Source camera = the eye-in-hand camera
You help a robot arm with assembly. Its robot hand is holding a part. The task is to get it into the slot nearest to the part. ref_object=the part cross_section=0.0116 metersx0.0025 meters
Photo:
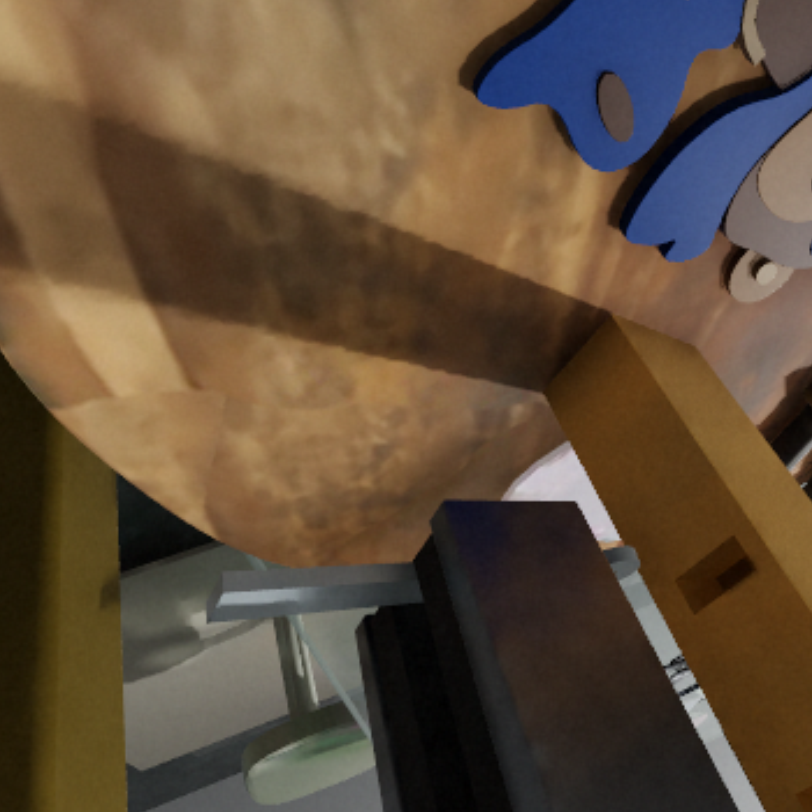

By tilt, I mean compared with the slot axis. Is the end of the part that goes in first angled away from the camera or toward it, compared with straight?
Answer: toward

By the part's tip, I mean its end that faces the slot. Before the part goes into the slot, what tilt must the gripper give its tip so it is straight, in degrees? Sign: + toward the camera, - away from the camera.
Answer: -8°

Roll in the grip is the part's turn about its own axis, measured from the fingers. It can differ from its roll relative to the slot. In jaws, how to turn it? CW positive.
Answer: -6°

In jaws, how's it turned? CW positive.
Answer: +6°

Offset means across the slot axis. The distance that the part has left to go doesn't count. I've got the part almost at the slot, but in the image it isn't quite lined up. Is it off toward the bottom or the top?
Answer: top

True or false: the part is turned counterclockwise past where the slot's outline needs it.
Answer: False

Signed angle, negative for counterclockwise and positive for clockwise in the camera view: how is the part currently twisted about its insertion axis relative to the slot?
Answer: 6°

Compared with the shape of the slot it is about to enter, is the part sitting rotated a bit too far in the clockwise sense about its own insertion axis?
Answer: Yes

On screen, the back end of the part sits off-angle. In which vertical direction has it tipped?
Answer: Down
